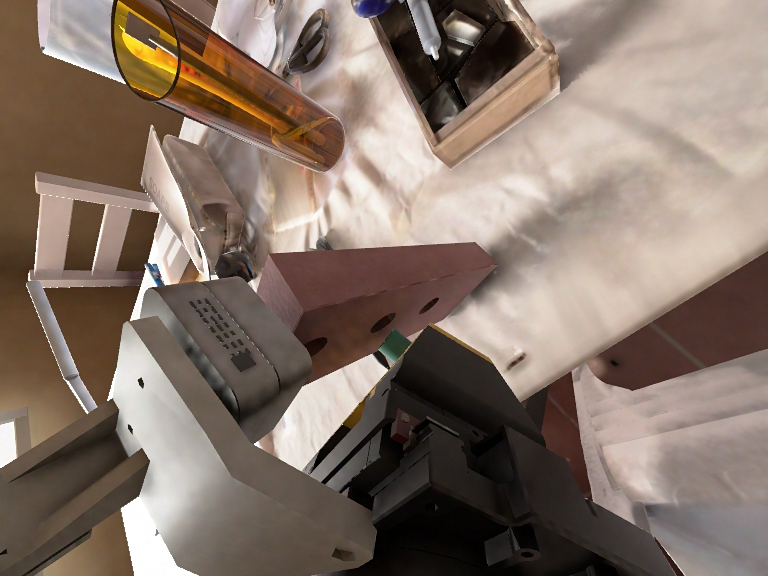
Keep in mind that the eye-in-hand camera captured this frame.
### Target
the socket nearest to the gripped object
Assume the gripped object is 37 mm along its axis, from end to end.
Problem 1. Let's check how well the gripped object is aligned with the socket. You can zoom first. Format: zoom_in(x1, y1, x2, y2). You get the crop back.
zoom_in(330, 310, 430, 410)
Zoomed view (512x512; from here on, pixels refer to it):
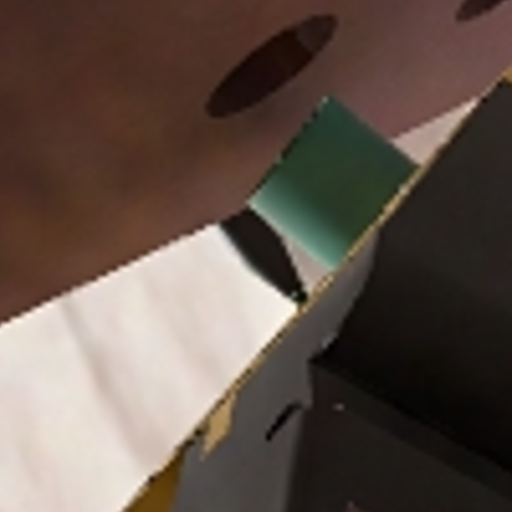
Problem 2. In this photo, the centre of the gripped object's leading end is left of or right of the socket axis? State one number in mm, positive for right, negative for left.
-3.8
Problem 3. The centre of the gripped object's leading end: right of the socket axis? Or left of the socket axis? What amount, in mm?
Left, 3.8 mm
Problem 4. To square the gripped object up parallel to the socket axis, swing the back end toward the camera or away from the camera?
Toward
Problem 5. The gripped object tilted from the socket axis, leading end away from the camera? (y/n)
No
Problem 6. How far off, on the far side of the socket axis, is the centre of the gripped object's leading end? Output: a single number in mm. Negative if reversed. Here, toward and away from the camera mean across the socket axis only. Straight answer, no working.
9.0
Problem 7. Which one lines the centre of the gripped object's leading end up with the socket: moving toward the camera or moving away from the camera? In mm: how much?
Toward, 9.0 mm
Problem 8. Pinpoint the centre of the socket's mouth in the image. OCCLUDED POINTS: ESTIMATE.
(272, 66)
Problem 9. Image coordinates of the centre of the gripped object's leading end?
(287, 145)
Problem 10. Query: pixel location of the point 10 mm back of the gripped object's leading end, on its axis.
(358, 203)
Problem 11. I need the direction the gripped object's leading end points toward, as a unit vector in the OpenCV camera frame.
[-0.78, -0.61, 0.11]
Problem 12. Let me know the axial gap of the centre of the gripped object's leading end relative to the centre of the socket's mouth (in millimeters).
5.6 mm
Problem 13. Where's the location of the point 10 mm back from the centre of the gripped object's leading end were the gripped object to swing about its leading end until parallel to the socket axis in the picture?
(341, 219)
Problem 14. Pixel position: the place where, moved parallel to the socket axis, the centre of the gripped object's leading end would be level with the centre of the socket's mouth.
(258, 106)
